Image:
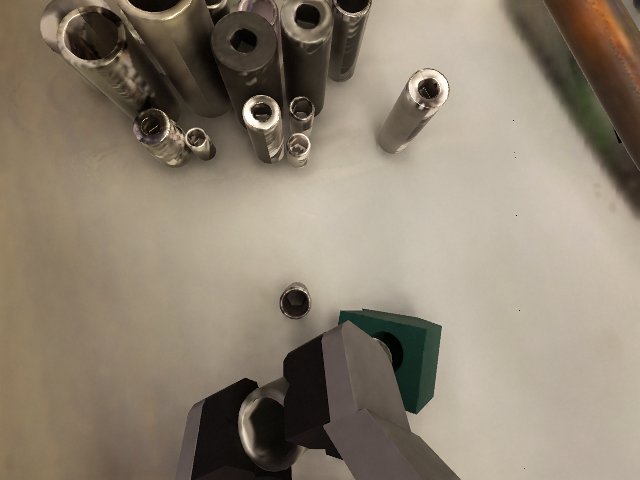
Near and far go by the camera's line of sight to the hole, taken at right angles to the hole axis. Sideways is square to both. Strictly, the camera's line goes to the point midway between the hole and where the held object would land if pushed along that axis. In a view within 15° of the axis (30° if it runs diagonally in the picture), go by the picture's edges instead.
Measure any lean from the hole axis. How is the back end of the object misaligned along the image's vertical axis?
Tilted down
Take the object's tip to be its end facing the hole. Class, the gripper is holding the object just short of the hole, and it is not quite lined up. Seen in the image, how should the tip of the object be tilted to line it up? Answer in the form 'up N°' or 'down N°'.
down 5°
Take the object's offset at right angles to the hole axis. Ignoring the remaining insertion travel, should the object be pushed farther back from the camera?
Yes.
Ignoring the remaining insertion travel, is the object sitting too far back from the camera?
No.
